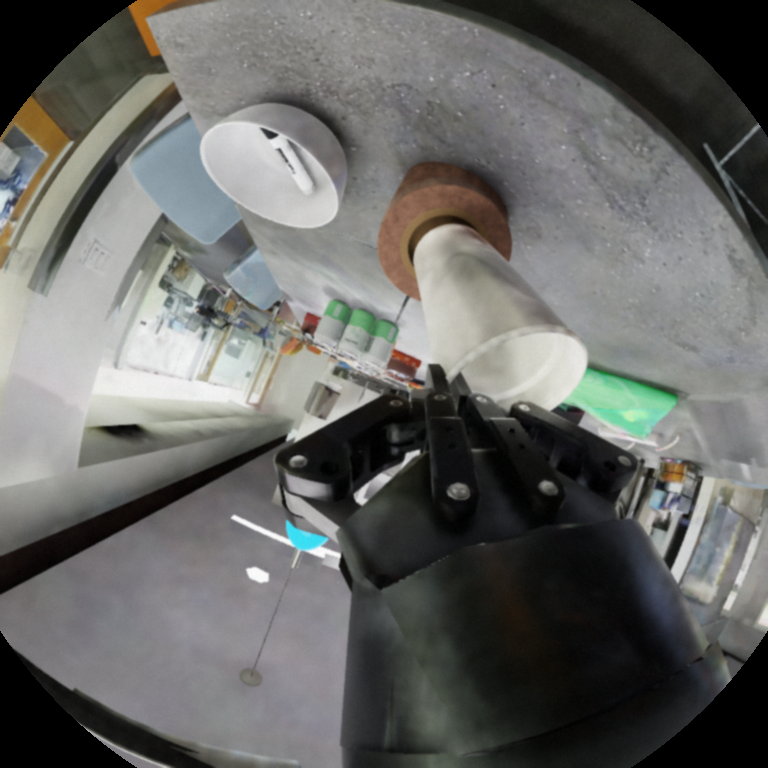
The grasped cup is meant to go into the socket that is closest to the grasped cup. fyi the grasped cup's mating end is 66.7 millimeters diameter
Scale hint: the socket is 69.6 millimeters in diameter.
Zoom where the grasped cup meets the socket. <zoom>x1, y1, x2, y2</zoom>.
<zoom>290, 150, 600, 460</zoom>
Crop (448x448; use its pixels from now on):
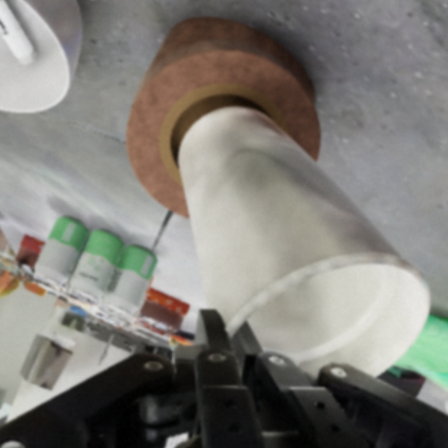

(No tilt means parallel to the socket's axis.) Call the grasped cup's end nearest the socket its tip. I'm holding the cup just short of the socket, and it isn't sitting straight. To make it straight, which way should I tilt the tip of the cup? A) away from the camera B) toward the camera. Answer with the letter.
A

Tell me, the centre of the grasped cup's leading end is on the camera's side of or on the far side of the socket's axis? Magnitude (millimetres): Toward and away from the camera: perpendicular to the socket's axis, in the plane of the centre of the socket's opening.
camera's side, 1.6 mm

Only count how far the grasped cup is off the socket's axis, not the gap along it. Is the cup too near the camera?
Yes

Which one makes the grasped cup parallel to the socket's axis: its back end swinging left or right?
left

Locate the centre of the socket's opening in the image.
(224, 144)

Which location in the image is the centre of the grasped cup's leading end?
(231, 153)

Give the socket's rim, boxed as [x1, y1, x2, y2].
[170, 94, 278, 190]

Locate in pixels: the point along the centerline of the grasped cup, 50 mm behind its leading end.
(256, 199)

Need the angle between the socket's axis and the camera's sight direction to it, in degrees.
25°

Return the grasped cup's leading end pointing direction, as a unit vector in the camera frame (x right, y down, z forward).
[-0.11, -0.78, 0.62]

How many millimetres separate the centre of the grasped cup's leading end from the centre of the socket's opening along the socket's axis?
17.9 mm

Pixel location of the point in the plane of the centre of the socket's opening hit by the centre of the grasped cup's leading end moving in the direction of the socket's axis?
(228, 141)

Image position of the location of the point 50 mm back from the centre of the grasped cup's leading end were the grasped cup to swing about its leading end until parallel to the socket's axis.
(240, 195)

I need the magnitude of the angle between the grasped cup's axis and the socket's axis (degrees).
11°
